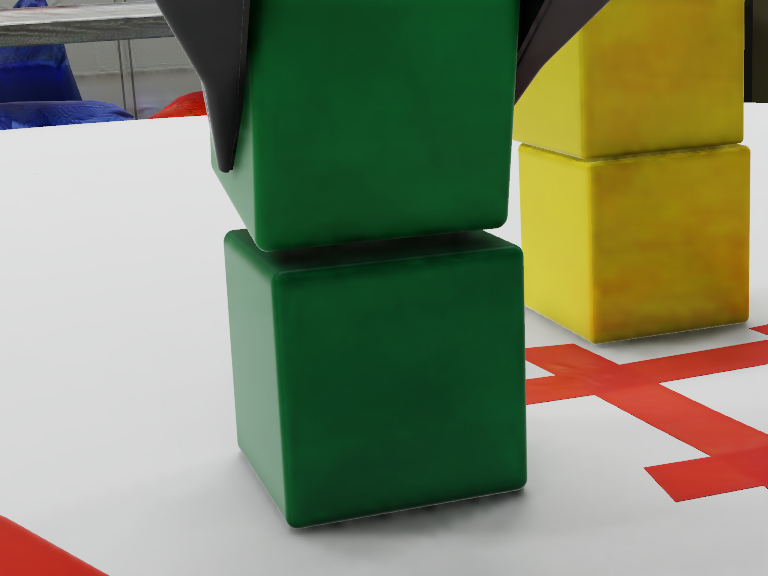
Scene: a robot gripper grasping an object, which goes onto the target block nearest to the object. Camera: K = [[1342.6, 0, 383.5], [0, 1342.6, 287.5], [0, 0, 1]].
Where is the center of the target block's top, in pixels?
(364, 235)

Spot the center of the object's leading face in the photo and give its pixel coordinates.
(352, 200)

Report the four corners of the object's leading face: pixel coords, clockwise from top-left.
(210, 172), (428, 154), (509, 231), (258, 256)

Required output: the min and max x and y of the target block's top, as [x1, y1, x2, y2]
[222, 205, 524, 273]

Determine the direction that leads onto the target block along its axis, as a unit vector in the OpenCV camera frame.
[0.05, 0.97, 0.23]

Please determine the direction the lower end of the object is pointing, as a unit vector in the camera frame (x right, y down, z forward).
[-0.01, 0.92, 0.40]

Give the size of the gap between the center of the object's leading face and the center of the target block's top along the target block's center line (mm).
6.5 mm

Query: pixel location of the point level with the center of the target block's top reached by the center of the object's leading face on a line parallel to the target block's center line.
(354, 231)

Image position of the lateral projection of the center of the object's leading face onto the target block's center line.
(362, 203)

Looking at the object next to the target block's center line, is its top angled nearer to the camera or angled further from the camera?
nearer

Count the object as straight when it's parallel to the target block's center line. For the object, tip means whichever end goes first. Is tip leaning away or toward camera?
away

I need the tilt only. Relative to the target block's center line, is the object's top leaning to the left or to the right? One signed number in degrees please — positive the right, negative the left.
3

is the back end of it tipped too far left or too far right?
right

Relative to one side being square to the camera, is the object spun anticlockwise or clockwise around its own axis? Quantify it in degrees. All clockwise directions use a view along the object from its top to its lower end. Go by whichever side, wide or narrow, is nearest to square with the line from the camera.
anticlockwise, 16 degrees

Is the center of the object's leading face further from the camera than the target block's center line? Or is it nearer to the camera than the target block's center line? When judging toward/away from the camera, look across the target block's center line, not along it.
further

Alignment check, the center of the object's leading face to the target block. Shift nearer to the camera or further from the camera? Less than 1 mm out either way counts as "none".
nearer

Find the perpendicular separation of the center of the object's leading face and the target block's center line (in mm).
5.5 mm

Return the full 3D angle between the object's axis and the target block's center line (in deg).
11 degrees
